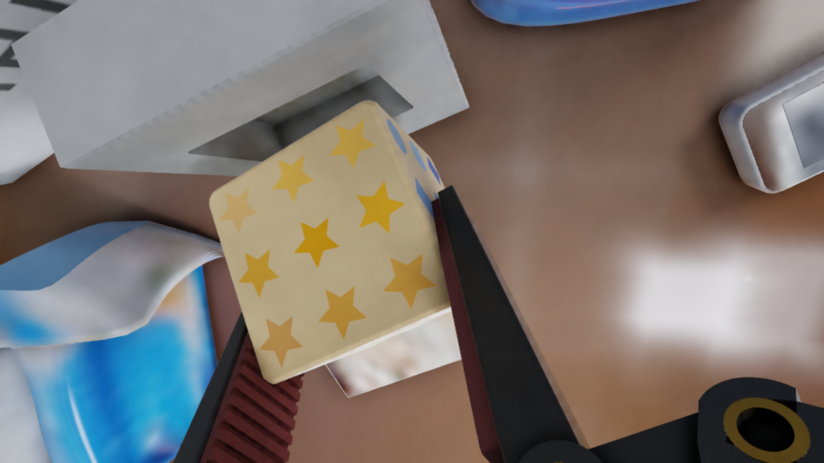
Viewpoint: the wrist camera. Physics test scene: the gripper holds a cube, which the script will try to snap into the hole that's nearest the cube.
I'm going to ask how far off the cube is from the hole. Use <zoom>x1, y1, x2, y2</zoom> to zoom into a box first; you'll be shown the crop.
<zoom>60, 0, 520, 460</zoom>
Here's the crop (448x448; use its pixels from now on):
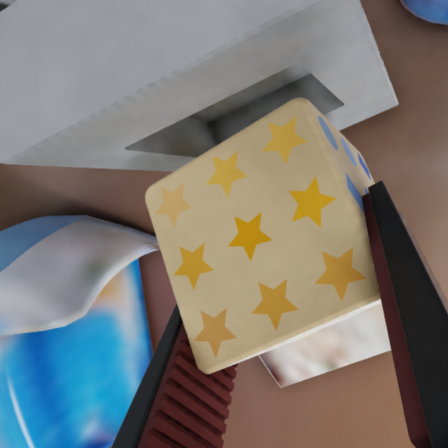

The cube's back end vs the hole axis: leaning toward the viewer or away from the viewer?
toward

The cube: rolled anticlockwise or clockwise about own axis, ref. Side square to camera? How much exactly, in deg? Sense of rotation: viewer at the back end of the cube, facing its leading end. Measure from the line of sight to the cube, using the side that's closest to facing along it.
anticlockwise, 22°

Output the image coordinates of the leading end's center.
(265, 167)

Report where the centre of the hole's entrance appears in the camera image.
(250, 123)

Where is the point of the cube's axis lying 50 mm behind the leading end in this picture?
(320, 305)

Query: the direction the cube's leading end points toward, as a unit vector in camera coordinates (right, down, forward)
[-0.39, -0.89, 0.23]

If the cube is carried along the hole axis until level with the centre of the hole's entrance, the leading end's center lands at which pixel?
(249, 125)
